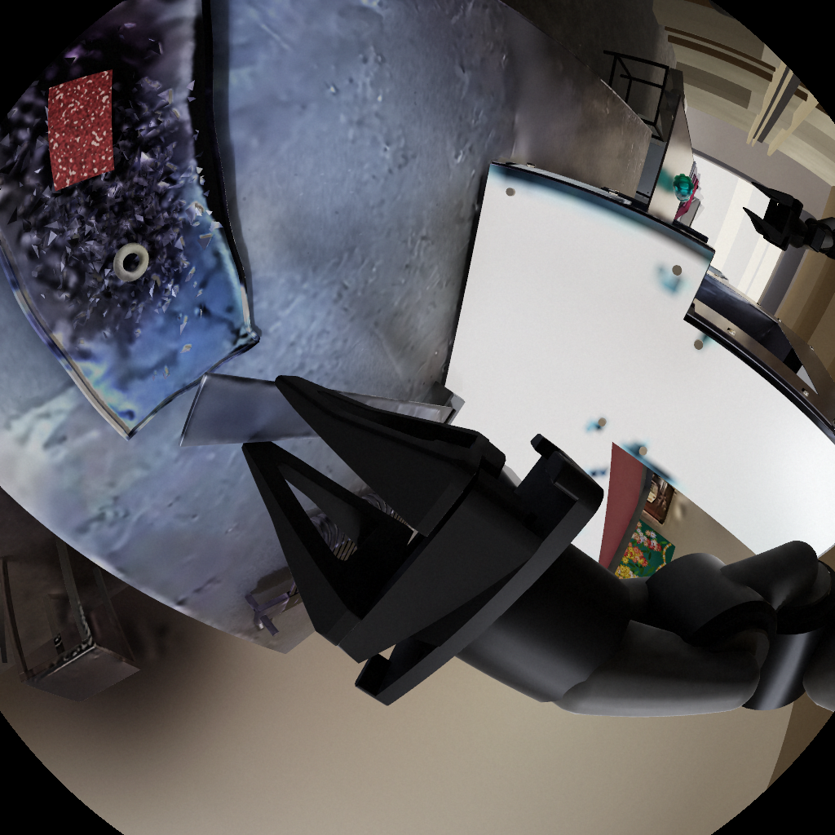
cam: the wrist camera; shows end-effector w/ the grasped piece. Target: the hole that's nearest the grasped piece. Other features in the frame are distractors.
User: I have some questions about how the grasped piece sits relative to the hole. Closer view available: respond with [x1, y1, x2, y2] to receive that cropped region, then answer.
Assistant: [400, 370, 500, 470]
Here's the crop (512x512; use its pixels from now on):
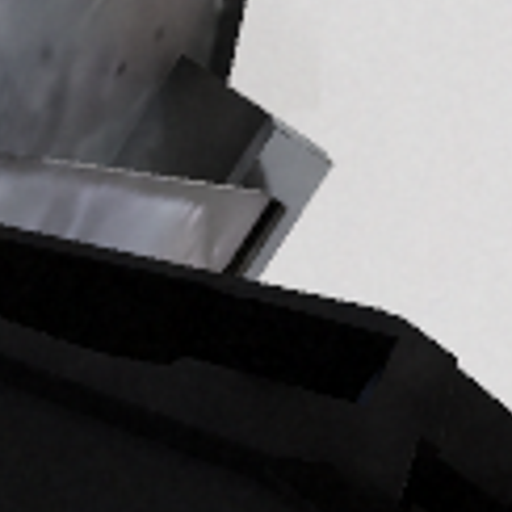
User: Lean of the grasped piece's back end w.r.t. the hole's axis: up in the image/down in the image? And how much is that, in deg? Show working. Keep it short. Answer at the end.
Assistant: Leading end at x=233, y=247
50 mm back along its center line: x=163, y=245
If it were straight, that would be at x=241, y=293
The difference has a component of 44.3 px up in the image
At about 5.45 px/mm, that's 44.3 / 5.45 = 8.1 mm
Its back end leans asin(8.1 / 50) = 9° that way, so its leading end points down in the image
So: Up, 9 degrees
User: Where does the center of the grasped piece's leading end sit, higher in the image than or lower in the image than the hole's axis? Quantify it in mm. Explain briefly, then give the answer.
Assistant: Leading end at x=233, y=247, hole at x=234, y=262
Gap along the axis ≈ 0.6 mm
Pushed straight in, it lands at x=233, y=247
Its miss has a component of 15.7 px up in the image
Scale that way ≈ 4.74 px/mm
Offset = 15.7 / 4.74 = 3.3 mm
So: Higher, 3.3 mm
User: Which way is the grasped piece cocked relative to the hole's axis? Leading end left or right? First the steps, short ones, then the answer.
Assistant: Leading end at x=233, y=247
50 mm back along its center line: x=163, y=245
If it were straight, that would be at x=241, y=293
The difference has a component of 78.8 px left
At about 5.53 px/mm, that's 78.8 / 5.53 = 14.2 mm
Its back end leans asin(14.2 / 50) = 16° that way, so its leading end points right
So: Right
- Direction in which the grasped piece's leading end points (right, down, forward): [0.33, 0.01, 0.94]
